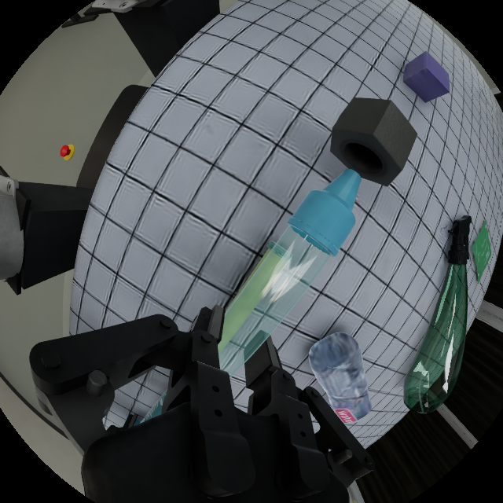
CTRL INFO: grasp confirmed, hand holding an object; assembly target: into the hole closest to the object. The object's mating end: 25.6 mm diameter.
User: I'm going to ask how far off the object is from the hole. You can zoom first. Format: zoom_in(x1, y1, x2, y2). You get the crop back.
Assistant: zoom_in(220, 90, 450, 320)
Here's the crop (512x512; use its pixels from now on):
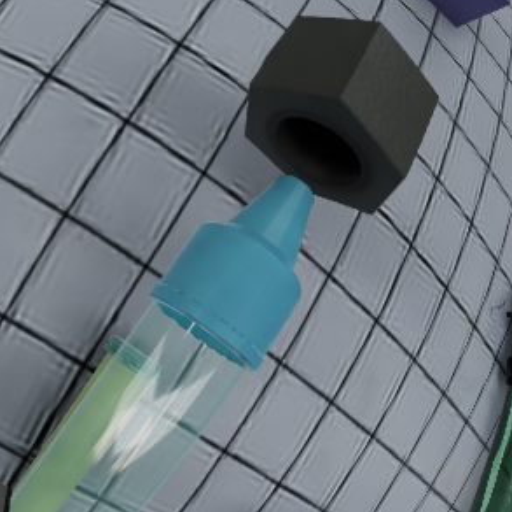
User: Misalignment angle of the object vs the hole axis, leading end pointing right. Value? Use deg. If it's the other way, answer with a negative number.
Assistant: 1
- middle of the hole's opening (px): (317, 152)
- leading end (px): (297, 187)
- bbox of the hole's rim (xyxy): [275, 117, 361, 185]
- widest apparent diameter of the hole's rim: 99 px
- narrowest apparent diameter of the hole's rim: 49 px
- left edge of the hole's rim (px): (275, 126)
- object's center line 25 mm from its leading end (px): (250, 260)
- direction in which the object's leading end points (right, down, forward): [0.57, -0.81, -0.12]
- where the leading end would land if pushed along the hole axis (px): (319, 149)
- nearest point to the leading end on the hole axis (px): (295, 190)
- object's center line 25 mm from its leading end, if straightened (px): (251, 261)
